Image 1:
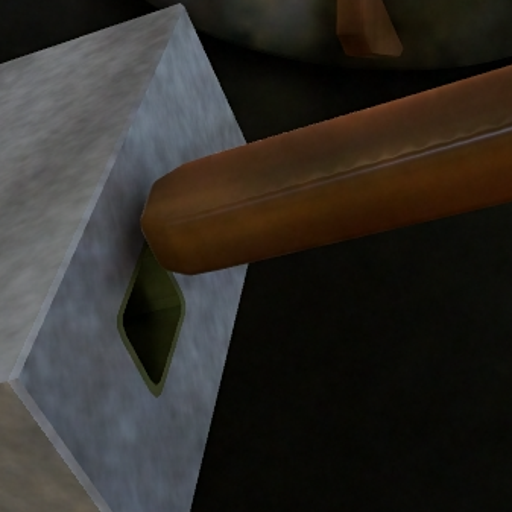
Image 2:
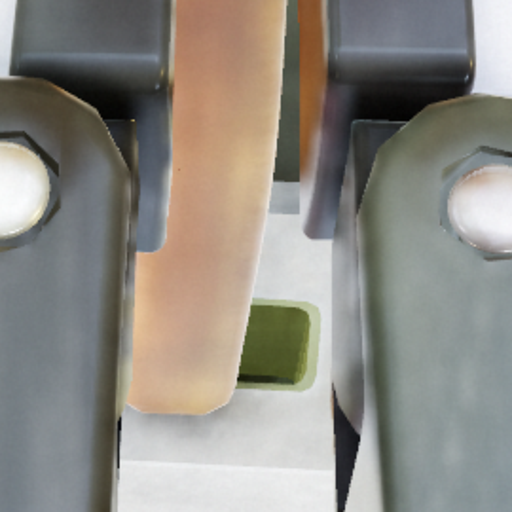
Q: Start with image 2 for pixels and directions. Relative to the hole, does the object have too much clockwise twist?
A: No.

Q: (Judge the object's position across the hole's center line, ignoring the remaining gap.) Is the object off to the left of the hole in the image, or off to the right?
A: It's off to the left.

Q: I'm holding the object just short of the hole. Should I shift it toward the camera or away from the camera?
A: I should shift it away from the camera.
